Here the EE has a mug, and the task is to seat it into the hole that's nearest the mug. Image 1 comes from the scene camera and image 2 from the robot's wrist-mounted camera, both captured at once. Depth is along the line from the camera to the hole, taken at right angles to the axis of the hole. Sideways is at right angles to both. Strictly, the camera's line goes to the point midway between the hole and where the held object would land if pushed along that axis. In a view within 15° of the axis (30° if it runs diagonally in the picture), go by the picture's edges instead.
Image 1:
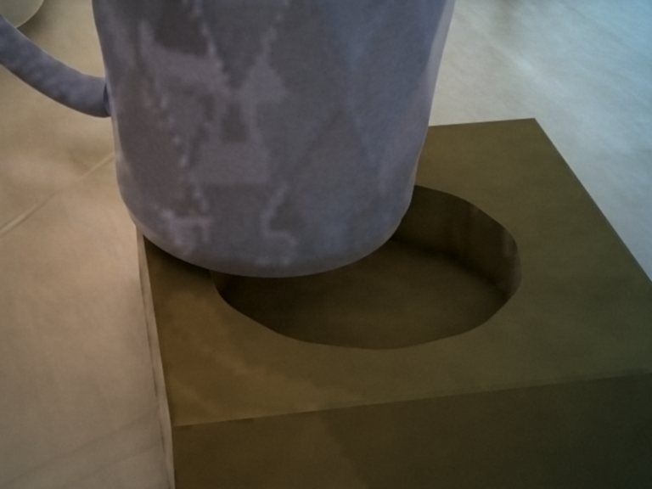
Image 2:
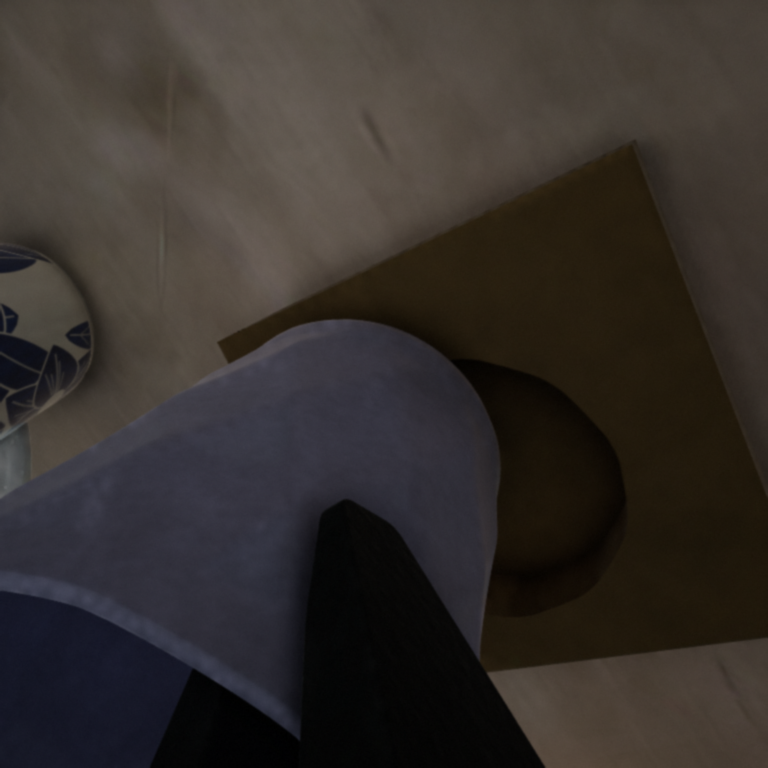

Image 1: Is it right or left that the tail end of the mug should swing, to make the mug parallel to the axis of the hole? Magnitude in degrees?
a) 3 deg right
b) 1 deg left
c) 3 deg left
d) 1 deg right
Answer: c
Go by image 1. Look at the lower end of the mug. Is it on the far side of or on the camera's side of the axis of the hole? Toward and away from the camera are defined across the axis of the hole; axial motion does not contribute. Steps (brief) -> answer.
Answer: Image 1: leading end at (265, 191), hole at (364, 255)
Image 2: leading end at (362, 446), hole at (474, 496)
Let g be the gap along the axis, d the offset away from image 1's camera, and s the offset to the right in image 1
s ≈ -23.6 mm
In image 1 it looks 14.6 mm out along the axis: 0.84 g + 0.54 d + 0.02 s = 14.6
In image 2 it looks 1.1 mm out along the axis: 0.54 g - 0.69 d - 0.48 s = 1.1
Solving: g = 5.6 mm, d = 19.2 mm
Answer: Far side
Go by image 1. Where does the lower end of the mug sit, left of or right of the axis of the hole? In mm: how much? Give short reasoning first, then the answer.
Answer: Leading end at (265, 191), hole at (364, 255)
Gap along the axis ≈ 5.7 mm
Pushed straight in, it lands at (265, 211)
Its miss has a component of 99.2 px left
Scale that way ≈ 4.2 px/mm
Offset = 99.2 / 4.2 = 23.6 mm
Answer: Left, 23.6 mm
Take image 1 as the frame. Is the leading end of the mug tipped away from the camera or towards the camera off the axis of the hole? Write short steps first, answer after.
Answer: If it were straight, the mug would be seen about 60° from end-on
It's seen about 56° from end-on
Its tail end leans 60 - 56 = 4° towards the camera, so its leading end points away from the camera
Answer: Away
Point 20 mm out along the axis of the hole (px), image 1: (366, 180)
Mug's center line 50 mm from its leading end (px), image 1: (273, 3)
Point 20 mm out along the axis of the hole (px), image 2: (453, 540)
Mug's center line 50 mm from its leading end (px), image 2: (278, 577)
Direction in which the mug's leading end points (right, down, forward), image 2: [0.28, -0.41, 0.87]
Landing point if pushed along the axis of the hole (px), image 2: (370, 437)
